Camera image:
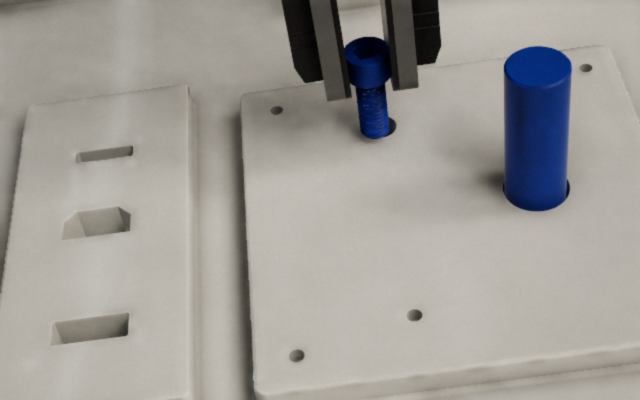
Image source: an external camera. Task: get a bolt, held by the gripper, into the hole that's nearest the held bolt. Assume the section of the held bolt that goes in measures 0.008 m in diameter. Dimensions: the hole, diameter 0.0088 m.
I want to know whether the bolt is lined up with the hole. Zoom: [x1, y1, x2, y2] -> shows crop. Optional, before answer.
[300, 40, 450, 190]
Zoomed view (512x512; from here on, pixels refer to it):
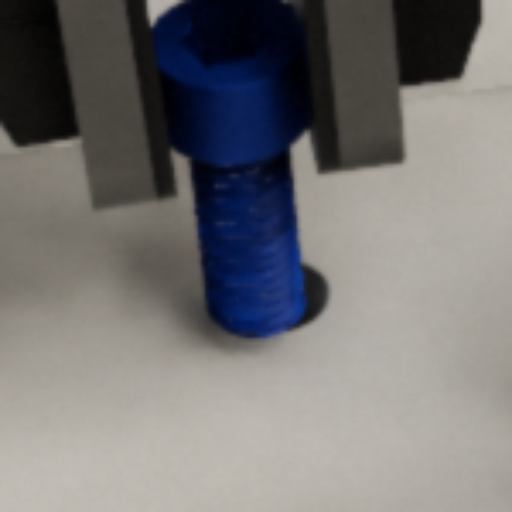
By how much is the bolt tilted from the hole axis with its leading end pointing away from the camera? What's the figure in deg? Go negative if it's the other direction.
-0.6
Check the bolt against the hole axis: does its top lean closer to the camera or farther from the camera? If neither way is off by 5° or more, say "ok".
ok
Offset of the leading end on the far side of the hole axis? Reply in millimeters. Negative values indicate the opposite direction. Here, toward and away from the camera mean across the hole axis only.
-3
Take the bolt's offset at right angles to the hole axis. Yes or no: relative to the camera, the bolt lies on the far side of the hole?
No
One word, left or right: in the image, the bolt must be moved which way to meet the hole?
right
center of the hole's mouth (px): (273, 295)
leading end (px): (256, 307)
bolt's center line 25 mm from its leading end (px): (230, 68)
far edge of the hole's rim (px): (270, 259)
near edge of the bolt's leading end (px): (259, 340)
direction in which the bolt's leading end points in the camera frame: [0.11, 0.71, 0.70]
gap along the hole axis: 2 mm
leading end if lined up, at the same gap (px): (272, 280)
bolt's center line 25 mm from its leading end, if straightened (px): (231, 70)
